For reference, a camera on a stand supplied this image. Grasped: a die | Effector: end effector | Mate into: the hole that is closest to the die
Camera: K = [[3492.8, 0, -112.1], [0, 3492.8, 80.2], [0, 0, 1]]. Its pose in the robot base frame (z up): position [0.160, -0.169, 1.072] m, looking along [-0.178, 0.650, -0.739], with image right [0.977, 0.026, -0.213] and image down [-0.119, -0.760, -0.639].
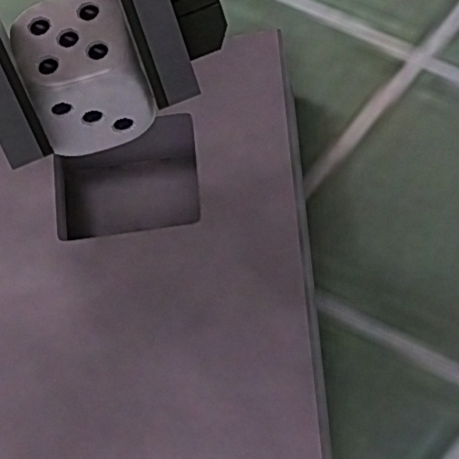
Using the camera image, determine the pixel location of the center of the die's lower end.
(97, 107)
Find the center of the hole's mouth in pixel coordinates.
(125, 176)
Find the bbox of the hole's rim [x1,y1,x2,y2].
[52, 111, 201, 242]
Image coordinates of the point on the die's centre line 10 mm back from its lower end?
(80, 68)
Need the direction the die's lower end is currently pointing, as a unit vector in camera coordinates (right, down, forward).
[0.29, 0.58, 0.76]
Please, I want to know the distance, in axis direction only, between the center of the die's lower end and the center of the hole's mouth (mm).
22.3
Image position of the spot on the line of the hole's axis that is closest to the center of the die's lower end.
(101, 84)
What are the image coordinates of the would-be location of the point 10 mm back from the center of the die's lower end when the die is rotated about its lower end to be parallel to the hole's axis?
(85, 64)
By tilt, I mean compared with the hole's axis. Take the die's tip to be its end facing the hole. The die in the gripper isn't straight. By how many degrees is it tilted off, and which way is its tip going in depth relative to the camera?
2°, tip away from the camera
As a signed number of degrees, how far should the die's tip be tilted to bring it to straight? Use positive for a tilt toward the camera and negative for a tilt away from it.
+2°
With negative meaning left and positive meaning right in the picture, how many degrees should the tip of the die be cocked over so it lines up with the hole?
-5°
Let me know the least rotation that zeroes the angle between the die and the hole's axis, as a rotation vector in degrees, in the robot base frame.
[-3, 4, 0]
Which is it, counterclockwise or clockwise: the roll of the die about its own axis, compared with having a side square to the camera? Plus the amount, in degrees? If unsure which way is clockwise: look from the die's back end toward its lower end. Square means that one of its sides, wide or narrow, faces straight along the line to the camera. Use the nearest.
8° clockwise
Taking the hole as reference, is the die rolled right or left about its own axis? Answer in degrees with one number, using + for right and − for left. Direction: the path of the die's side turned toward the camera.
7
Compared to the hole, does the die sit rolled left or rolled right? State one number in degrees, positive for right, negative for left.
7
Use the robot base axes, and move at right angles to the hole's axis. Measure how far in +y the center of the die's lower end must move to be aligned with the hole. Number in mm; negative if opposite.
4.3
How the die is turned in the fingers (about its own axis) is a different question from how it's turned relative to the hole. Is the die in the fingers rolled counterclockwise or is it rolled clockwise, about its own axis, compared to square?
clockwise
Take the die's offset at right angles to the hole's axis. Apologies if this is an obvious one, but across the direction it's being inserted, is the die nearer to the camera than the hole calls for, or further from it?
nearer
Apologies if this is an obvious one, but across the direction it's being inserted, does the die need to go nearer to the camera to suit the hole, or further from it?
further
